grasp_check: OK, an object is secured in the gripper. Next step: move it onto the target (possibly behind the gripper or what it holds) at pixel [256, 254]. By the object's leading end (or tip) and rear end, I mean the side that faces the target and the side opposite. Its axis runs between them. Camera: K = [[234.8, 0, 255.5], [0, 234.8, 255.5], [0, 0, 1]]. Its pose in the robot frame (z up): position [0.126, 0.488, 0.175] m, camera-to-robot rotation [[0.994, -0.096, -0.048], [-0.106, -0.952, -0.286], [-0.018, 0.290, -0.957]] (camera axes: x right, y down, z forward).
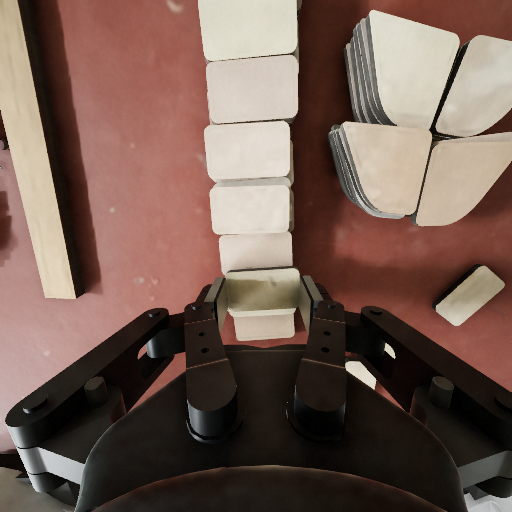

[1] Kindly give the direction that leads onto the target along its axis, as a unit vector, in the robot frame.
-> [0.00, 0.00, -1.00]

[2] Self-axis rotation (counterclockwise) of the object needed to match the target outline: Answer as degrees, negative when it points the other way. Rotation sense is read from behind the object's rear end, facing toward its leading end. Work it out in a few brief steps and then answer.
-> Across its leading end, its midline runs from (227, 289) to (298, 285)
Matched to the target, that would run from (227, 289) to (298, 285)
So it's rolled about 0°
Answer: 0

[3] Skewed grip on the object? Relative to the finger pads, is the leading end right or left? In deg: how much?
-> Can't tell exactly from this view: somewhere between 25° left and 8° right. A closer look or another angle would help.

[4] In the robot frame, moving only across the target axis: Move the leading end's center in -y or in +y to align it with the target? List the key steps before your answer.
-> Move right ≈ -4.7 mm, along [0.99, -0.11, 0.00]
Move away from the camera ≈ -21.8 mm, along [-0.11, -0.99, 0.00]
y: -4.7 × -0.11 + -21.8 × -0.99 = 22.1 mm
Answer: +y

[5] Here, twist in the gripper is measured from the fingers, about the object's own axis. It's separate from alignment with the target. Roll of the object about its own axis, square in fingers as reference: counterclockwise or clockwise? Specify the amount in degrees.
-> 3° counterclockwise

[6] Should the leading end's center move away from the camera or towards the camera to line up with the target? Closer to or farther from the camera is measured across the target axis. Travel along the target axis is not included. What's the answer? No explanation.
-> towards

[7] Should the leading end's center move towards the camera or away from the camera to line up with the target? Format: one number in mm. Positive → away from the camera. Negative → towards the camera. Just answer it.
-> -21.8
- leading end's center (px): (263, 287)
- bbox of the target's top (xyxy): [217, 229, 293, 276]
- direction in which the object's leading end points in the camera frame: [0.02, -0.31, 0.95]
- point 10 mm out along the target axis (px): (256, 258)
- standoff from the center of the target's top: 5.3 mm
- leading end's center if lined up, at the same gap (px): (256, 256)
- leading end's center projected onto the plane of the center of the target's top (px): (262, 284)
